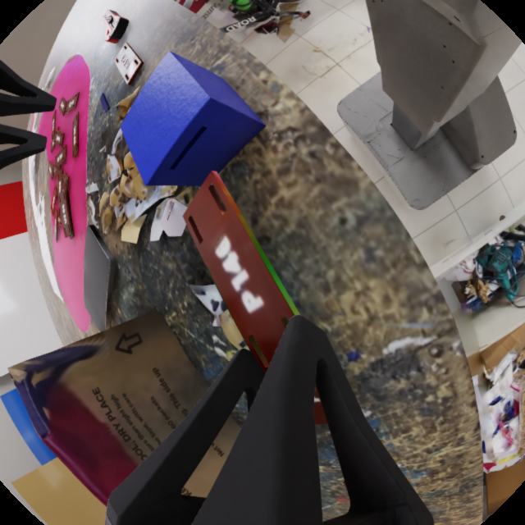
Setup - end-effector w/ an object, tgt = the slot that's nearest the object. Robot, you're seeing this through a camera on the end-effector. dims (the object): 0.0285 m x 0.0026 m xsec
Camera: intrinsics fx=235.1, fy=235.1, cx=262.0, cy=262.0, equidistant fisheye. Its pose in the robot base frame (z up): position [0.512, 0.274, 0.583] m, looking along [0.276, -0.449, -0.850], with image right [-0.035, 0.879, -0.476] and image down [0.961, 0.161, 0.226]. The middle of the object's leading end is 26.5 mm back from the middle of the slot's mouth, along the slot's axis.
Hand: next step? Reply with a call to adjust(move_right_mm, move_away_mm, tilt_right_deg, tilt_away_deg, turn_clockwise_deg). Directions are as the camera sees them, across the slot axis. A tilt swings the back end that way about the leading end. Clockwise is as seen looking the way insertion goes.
adjust(6.4, 2.0, 3, 9, 7)
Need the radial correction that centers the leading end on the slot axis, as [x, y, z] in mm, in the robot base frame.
[-2.6, 3.2, -5.3]
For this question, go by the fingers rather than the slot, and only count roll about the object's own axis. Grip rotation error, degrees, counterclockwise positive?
+7°
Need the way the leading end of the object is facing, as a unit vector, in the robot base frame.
[-0.73, -0.66, -0.15]
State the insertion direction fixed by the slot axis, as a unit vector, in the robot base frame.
[-0.77, -0.63, 0.00]
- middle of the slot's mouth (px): (187, 149)
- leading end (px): (198, 195)
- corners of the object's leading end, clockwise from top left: (211, 170), (216, 171), (187, 215), (182, 215)
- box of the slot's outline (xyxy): [169, 126, 207, 169]
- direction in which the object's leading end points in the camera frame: [-0.48, -0.84, 0.23]
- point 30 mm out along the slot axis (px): (215, 195)
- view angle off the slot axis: 53°
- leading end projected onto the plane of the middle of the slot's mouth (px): (174, 154)
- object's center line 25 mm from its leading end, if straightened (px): (226, 242)
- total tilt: 9°
